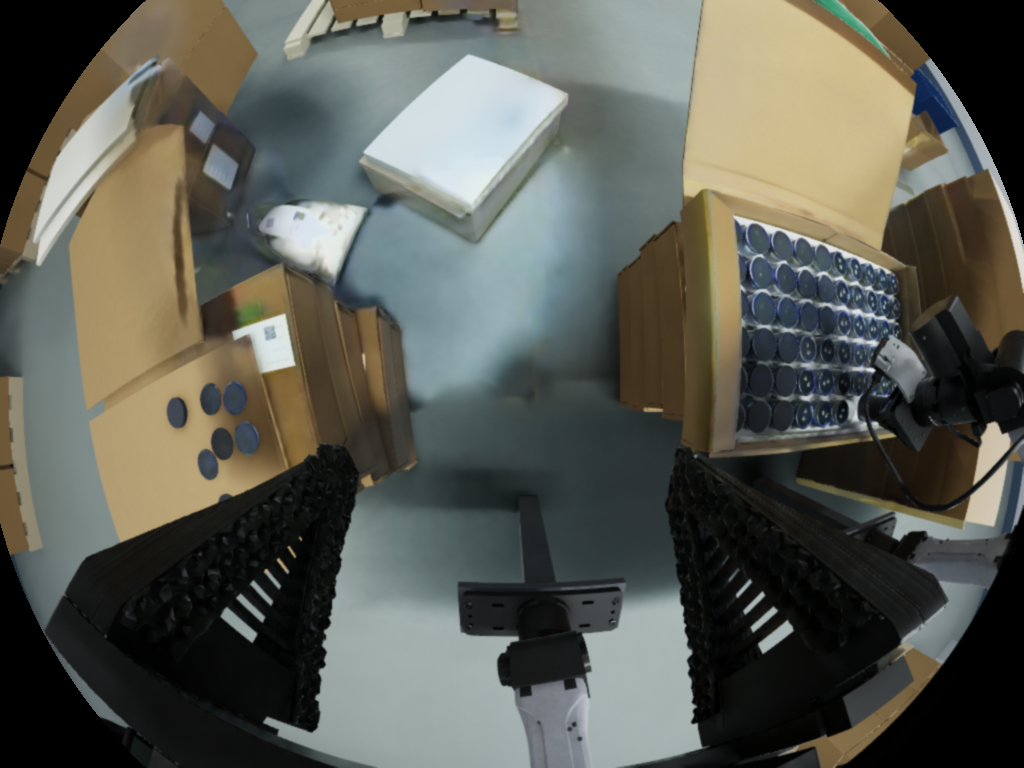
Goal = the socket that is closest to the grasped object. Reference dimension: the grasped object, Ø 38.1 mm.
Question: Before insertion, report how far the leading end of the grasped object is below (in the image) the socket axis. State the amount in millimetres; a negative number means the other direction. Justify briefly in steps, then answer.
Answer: Leading end at (864, 405), socket at (848, 410)
Gap along the axis ≈ 24.8 mm
Pushed straight in, it lands at (852, 404)
Its miss has a component of 7.3 px toward the top of the picture
Scale that way ≈ 0.64 px/mm
Offset = 7.3 / 0.64 = 11.4 mm
Final answer: -11.4
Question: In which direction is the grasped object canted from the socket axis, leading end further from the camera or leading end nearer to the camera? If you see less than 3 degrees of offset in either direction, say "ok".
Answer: Further
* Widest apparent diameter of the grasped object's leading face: 25 px
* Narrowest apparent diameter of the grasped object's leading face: 14 px
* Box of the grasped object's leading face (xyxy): [856, 393, 871, 418]
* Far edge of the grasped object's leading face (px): (870, 407)
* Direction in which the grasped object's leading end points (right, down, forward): [0.10, -0.09, 0.99]
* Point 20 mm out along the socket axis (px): (858, 412)
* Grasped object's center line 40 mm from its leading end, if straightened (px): (883, 408)
